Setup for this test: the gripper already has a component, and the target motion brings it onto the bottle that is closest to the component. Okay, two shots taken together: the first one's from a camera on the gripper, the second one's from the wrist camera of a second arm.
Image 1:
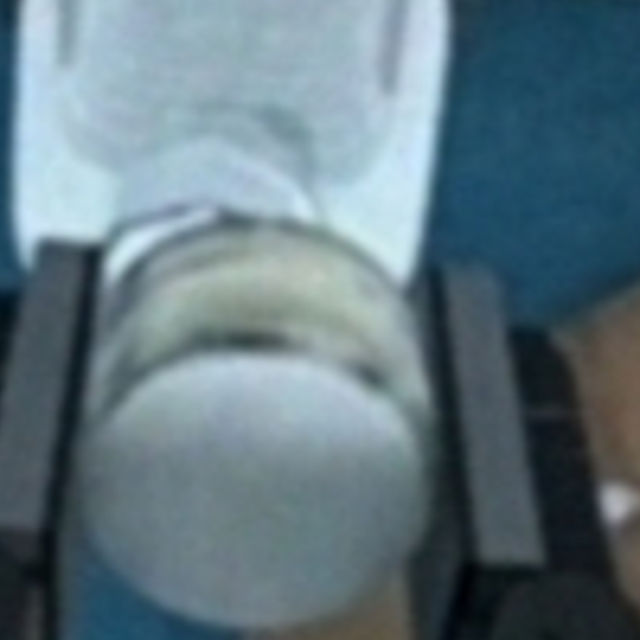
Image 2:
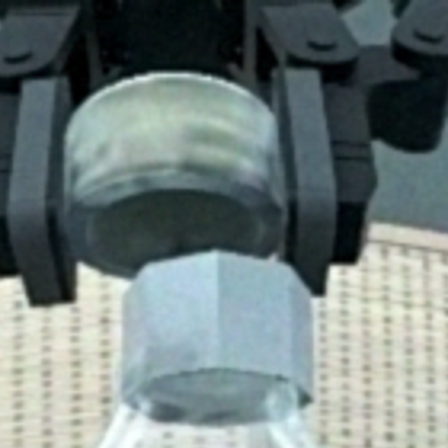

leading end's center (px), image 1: (254, 363)
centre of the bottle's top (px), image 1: (197, 315)
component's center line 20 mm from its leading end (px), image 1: (256, 482)
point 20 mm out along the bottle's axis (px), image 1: (189, 411)
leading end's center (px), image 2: (174, 234)
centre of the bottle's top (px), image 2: (217, 292)
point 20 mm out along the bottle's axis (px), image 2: (214, 183)
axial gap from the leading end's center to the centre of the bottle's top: 10.2 mm
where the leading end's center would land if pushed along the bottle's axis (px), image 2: (175, 291)
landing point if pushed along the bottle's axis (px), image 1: (254, 316)
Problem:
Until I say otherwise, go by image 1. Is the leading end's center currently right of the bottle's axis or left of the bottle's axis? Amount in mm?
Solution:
right, 5.8 mm
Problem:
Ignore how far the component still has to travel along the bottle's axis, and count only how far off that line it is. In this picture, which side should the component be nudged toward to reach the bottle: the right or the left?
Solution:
It should be nudged toward the left.
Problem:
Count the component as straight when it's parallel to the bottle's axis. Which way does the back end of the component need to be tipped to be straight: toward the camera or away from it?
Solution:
The back end needs to be tipped toward the camera.
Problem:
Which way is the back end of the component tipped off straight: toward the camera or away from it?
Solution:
The back end is tipped away from the camera.
